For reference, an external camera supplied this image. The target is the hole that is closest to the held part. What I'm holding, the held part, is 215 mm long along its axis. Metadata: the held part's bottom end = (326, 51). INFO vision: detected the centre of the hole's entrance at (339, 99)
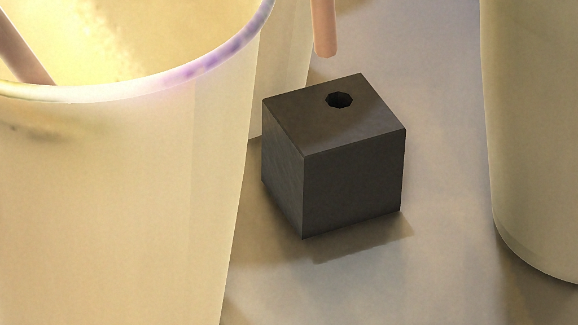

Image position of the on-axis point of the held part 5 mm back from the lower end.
(325, 36)

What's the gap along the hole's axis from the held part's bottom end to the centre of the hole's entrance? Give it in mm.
21 mm

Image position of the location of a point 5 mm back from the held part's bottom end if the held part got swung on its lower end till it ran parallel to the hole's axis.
(327, 34)

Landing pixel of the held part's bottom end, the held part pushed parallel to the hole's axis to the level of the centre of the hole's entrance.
(323, 117)

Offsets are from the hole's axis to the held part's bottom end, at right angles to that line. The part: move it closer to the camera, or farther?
Farther

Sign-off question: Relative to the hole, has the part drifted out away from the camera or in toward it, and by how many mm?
In toward the camera, 7 mm

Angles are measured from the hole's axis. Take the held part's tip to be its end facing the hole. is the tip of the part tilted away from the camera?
yes

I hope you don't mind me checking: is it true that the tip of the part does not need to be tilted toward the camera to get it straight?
No

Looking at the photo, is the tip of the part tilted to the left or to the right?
To the right.
